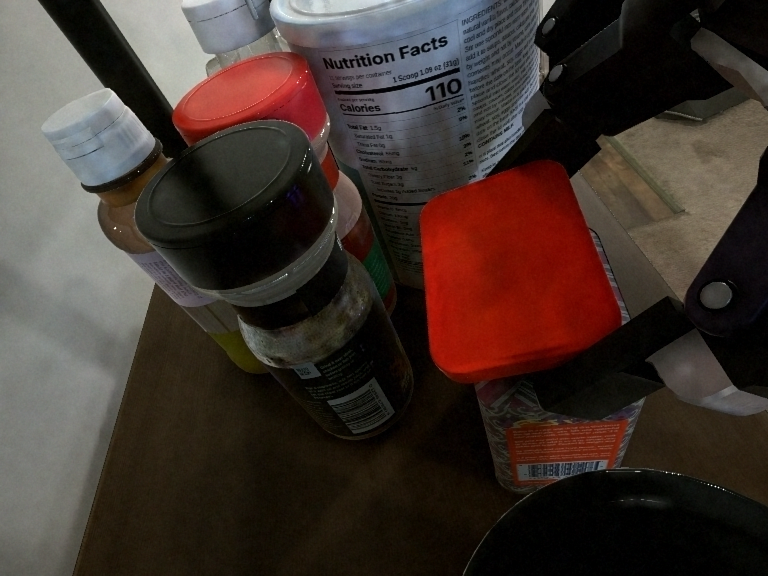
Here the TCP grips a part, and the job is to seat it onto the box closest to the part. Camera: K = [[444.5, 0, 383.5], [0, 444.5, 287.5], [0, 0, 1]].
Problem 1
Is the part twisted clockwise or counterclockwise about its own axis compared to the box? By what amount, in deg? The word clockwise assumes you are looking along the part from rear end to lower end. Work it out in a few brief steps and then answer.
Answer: Across its lower end, its midline runs from (432, 290) to (591, 246)
Matched to the box, that would run from (432, 290) to (591, 245)
So it's rolled about 0°
So: 0°

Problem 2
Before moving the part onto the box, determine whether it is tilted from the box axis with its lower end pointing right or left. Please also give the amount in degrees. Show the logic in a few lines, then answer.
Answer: Lower end at (507, 269)
10 mm back along its center line: (498, 247)
If it were straight, that would be at (504, 244)
The difference has a component of 6.5 px left
At about 3.97 px/mm, that's 6.5 / 3.97 = 1.6 mm
Its rear end leans asin(1.6 / 10) = 9° that way, so its lower end points right
So: right, 9°

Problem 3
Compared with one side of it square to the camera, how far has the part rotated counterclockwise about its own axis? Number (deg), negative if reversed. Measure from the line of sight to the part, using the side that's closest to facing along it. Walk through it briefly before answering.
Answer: Across its lower end, its midline runs from (432, 290) to (591, 246)
Square to the camera, that would run from (433, 297) to (587, 238)
So it's rolled about 7° clockwise
So: -7

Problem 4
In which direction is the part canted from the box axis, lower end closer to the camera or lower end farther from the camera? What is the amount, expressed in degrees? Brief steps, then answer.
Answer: Lower end at (507, 269)
10 mm back along its center line: (498, 247)
If it were straight, that would be at (504, 244)
The difference has a component of 2.4 px closer to the camera
At about 2.78 px/mm, that's 2.4 / 2.78 = 0.9 mm
Its rear end leans asin(0.9 / 10) = 5° that way, so its lower end points farther from the camera
So: farther, 5°

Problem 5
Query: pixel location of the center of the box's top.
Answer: (541, 305)

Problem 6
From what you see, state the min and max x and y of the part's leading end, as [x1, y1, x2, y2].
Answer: [425, 169, 632, 390]

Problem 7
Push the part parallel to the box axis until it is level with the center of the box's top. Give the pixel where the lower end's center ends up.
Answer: (510, 305)

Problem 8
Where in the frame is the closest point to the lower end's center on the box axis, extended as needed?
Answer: (541, 268)
